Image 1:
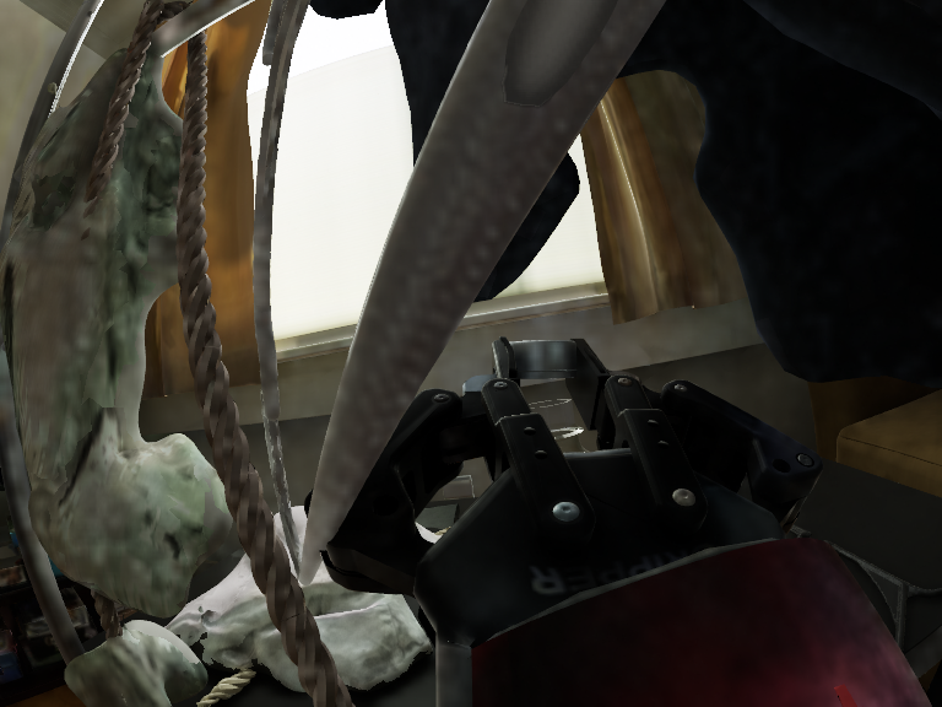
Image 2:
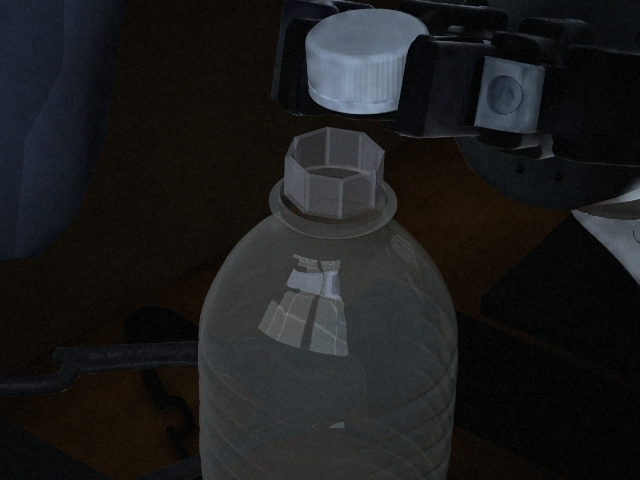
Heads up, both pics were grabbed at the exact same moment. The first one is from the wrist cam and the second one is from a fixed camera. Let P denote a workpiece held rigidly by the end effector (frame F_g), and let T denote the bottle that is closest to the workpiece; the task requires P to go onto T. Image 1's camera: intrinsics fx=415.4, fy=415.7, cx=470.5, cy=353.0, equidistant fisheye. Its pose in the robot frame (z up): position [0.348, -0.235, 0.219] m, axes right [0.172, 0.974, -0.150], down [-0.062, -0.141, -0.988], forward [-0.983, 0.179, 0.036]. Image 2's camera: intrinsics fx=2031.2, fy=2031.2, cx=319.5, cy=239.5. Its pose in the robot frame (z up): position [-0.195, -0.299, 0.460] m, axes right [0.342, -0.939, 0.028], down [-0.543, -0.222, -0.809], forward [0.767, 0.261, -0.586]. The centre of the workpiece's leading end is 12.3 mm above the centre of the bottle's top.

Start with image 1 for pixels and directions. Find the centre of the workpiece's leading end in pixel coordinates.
(541, 376)

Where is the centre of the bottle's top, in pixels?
(545, 403)

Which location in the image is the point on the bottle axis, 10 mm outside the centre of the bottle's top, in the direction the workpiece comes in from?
(541, 380)

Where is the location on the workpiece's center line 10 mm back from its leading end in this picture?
(541, 351)

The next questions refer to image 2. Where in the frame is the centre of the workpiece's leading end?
(370, 87)

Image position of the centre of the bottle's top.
(334, 153)

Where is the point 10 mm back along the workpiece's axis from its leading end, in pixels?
(367, 47)

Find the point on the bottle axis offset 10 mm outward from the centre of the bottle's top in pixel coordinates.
(336, 117)

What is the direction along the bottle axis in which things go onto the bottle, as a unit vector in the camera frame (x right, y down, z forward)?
[-0.03, 0.81, 0.59]

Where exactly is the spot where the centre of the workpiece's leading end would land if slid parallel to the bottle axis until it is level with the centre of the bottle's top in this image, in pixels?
(367, 131)

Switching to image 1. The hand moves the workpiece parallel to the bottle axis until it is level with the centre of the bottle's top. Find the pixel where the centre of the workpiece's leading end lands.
(546, 407)

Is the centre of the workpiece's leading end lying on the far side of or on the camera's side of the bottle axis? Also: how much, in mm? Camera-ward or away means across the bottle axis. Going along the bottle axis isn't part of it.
camera's side, 12.6 mm

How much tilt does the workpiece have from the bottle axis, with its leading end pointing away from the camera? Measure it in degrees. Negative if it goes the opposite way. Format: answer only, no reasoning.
1

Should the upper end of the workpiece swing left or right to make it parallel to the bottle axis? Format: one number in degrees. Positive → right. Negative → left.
-8

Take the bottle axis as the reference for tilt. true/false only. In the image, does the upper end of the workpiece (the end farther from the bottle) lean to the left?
false

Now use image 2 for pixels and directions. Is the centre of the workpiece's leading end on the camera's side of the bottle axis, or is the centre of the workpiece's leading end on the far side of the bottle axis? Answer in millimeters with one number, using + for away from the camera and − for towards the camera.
10.2

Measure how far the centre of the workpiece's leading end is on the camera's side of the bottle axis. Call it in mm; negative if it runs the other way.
-10.2
